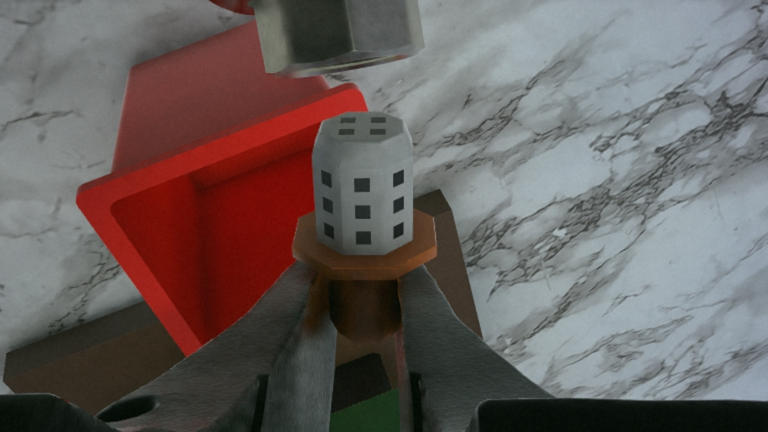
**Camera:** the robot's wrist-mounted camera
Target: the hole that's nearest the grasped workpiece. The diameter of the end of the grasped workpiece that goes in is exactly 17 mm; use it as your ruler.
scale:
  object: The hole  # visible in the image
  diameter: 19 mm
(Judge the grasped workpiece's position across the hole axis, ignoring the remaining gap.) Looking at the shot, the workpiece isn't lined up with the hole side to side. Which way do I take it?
Left
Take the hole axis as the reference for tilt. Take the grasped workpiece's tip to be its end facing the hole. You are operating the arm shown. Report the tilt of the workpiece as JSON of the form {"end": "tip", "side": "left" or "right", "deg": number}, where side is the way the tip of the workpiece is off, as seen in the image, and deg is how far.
{"end": "tip", "side": "right", "deg": 8}
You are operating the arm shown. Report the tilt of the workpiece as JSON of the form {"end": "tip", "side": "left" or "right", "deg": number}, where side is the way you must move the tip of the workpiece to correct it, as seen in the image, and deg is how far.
{"end": "tip", "side": "left", "deg": 8}
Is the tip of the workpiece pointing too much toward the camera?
Yes
